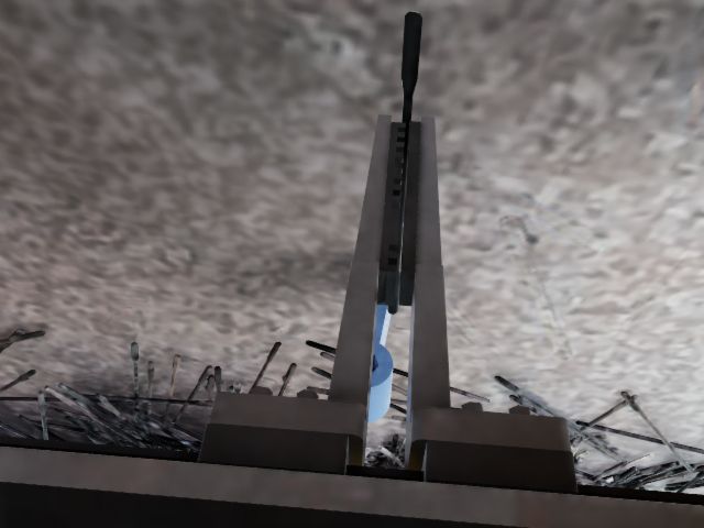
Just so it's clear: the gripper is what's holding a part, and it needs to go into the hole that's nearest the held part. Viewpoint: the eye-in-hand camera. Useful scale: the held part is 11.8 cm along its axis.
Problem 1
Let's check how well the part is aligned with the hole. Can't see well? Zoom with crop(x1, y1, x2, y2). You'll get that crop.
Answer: crop(330, 280, 450, 400)
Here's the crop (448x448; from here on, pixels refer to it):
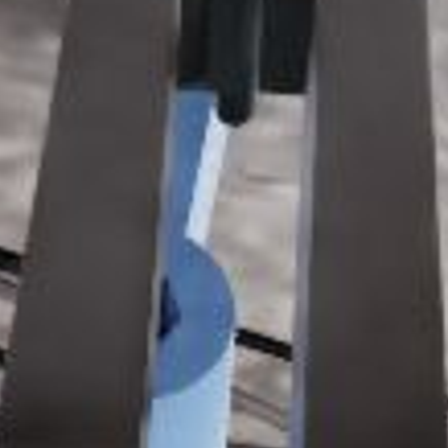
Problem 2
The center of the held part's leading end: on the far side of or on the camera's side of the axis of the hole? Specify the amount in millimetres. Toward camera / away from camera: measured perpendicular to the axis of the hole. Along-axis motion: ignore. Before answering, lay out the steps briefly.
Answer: Leading end at [233, 120], hole at [135, 309]
Gap along the axis ≈ 22.0 mm
Pushed straight in, it lands at [224, 231]
Its miss has a component of 82.8 px away from the camera
Scale that way ≈ 8.7 px/mm
Offset = 82.8 / 8.7 = 9.5 mm
Answer: 9.5 mm to the far side
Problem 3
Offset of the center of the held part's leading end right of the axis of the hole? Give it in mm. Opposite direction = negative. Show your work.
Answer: Leading end at [233, 120], hole at [135, 309]
Gap along the axis ≈ 22.0 mm
Pushed straight in, it lands at [224, 231]
Its miss has a component of 85.7 px right
Scale that way ≈ 9.8 px/mm
Offset = 85.7 / 9.8 = 8.7 mm
Answer: 8.7
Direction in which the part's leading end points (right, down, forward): [0.00, 0.65, 0.76]
